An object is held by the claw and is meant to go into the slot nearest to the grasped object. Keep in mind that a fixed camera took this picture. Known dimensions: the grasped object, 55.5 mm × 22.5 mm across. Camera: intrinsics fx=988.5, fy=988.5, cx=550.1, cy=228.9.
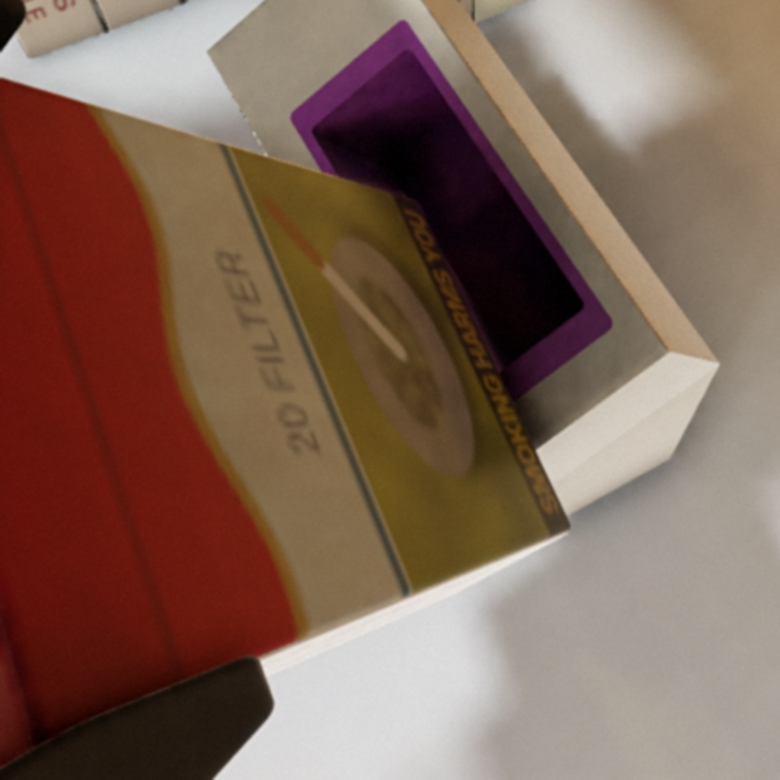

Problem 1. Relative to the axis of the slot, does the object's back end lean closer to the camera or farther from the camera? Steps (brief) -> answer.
If it were straight, the object would be seen about 26° from end-on
It's seen about 30° from end-on
Its back end leans 30 - 26 = 4° farther from the camera, so its leading end points closer to the camera
So: Farther
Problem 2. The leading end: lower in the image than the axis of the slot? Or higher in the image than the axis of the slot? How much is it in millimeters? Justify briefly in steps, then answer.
Leading end at x=434, y=390, slot at x=438, y=212
Gap along the axis ≈ 8.9 mm
Pushed straight in, it lands at x=458, y=391
Its miss has a component of 169.3 px down in the image
Scale that way ≈ 6.14 px/mm
Offset = 169.3 / 6.14 = 27.6 mm
So: Lower, 27.6 mm
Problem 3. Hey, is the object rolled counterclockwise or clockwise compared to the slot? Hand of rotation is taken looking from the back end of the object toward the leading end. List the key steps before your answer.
Across its leading end, its midline runs from x=364, y=235 to x=511, y=563
Matched to the slot, that would run from x=349, y=247 to x=530, y=552
So it's rolled about 7° clockwise
So: Clockwise
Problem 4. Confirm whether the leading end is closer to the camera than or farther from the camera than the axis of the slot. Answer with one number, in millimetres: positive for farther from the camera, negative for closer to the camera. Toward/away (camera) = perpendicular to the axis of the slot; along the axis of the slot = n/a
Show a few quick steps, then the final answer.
Leading end at x=434, y=390, slot at x=438, y=212
Gap along the axis ≈ 8.9 mm
Pushed straight in, it lands at x=458, y=391
Its miss has a component of 62.0 px closer to the camera
Scale that way ≈ 5.53 px/mm
Offset = 62.0 / 5.53 = 11.2 mm
So: -11.2
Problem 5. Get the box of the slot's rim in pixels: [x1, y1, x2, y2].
[309, 46, 586, 393]
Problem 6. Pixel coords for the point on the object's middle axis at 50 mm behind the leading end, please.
x=199, y=400
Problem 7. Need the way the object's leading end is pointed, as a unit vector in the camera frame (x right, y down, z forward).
[0.39, 0.13, 0.91]
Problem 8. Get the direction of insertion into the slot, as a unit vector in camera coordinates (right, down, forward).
[0.33, 0.17, 0.93]
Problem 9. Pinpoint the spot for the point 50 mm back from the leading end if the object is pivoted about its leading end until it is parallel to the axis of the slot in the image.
x=225, y=382
